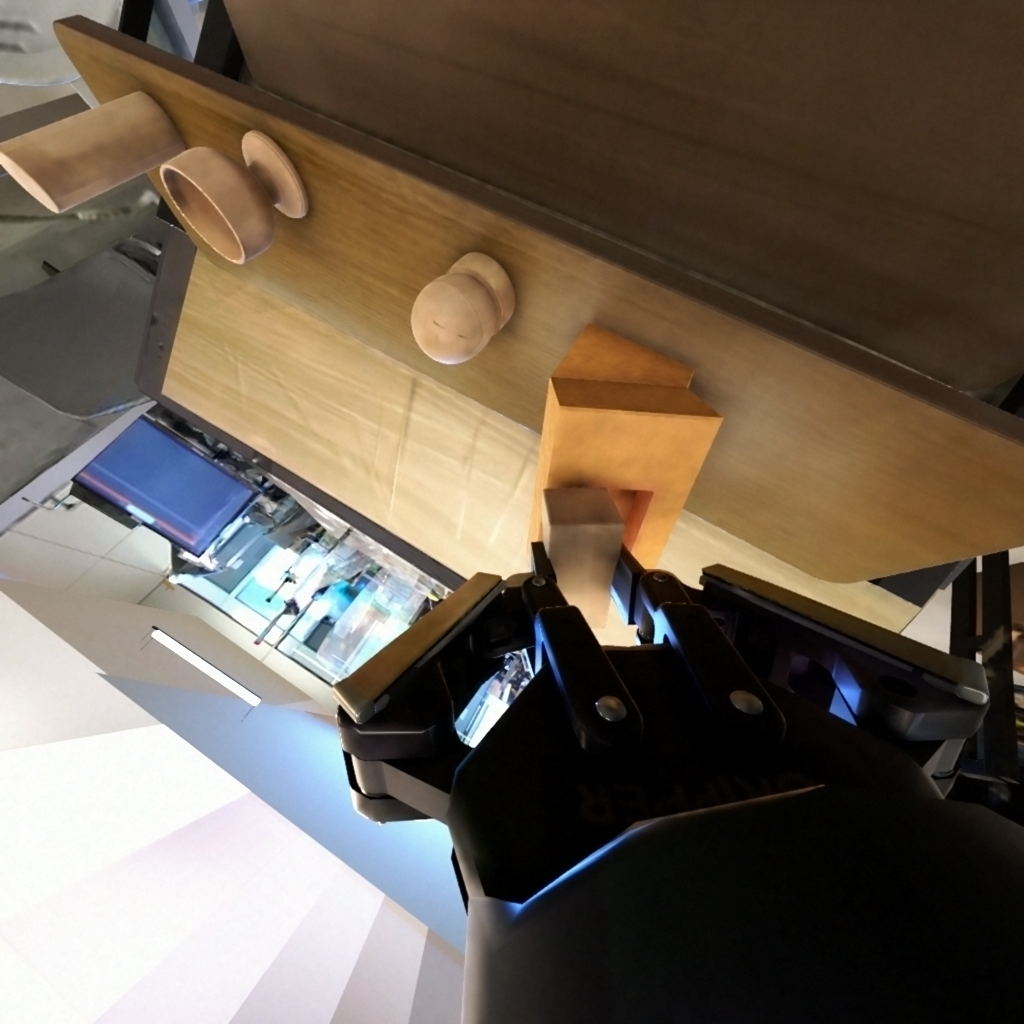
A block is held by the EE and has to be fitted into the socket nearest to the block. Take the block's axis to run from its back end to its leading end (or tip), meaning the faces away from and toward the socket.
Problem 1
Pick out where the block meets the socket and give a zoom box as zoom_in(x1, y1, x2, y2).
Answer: zoom_in(420, 390, 690, 660)
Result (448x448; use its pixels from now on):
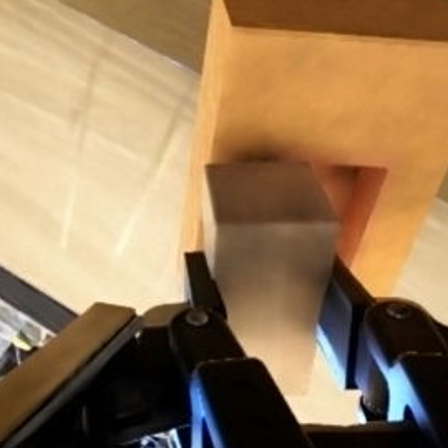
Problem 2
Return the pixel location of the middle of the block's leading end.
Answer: (248, 251)
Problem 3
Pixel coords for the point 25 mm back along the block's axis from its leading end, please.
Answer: (264, 309)
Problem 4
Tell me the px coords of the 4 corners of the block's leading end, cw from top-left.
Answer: (203, 162), (310, 159), (285, 324), (196, 326)
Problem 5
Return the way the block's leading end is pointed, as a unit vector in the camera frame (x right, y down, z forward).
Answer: [-0.03, -0.54, 0.84]
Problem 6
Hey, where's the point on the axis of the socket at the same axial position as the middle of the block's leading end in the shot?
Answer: (314, 274)
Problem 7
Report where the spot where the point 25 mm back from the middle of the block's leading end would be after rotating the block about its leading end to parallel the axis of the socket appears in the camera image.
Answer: (261, 314)
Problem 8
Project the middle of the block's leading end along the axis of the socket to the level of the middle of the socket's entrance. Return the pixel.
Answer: (242, 225)
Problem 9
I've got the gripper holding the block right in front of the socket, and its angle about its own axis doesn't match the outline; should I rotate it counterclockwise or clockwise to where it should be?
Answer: Rotate it 5.0° clockwise.
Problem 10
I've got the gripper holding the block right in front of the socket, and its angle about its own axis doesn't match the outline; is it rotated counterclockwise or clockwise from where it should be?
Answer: It's rotated 5.0° counterclockwise from where it should be.
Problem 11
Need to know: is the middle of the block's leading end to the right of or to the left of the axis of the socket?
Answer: left
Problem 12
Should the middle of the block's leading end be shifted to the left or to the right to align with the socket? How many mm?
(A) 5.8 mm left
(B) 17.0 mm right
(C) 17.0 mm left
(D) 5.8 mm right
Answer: B
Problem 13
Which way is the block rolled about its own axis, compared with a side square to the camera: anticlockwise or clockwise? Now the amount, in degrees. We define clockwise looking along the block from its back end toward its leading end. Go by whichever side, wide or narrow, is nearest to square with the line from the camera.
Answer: clockwise, 16.2°
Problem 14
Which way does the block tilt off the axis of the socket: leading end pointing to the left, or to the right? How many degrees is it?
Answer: left, 2.2°
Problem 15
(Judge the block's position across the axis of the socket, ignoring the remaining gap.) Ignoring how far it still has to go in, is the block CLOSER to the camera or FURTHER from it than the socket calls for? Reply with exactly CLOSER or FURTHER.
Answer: CLOSER
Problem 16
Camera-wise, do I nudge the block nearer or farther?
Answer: farther
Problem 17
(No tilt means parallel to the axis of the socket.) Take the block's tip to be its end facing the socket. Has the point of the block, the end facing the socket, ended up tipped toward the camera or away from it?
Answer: Away from it
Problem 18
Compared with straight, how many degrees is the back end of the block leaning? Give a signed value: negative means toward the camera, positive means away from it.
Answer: -3.9°
